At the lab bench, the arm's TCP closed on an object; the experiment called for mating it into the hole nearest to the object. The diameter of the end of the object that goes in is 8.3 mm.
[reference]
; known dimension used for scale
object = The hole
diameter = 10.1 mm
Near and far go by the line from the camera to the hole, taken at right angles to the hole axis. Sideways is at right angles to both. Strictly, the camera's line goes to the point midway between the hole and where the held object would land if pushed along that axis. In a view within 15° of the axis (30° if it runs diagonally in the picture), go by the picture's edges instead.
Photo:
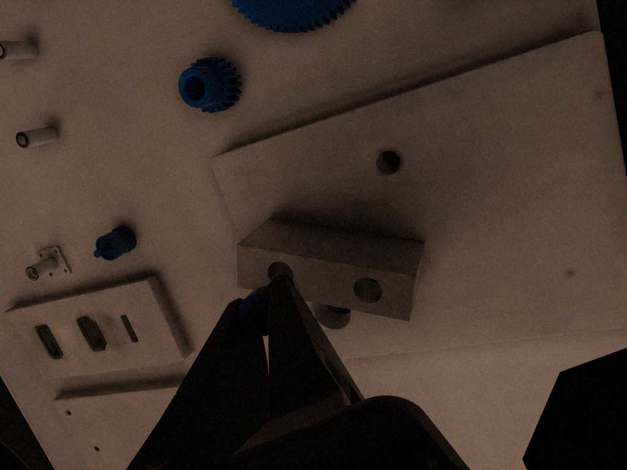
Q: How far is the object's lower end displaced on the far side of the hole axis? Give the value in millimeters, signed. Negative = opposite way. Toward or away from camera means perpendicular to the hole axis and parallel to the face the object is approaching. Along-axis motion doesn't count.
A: -5.3

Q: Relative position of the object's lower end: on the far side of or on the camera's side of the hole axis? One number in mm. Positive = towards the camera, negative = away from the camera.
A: 5.3

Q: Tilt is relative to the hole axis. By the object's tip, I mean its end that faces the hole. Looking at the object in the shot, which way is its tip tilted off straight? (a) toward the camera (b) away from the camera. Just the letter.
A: b

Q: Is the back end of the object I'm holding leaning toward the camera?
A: Yes.
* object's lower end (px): [283, 286]
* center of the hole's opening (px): [280, 274]
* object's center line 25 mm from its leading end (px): [262, 311]
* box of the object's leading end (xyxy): [271, 274, 295, 297]
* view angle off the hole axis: 34°
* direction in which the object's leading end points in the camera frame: [0.19, -0.19, 0.96]
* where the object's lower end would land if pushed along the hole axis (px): [295, 271]
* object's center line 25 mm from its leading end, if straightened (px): [253, 323]
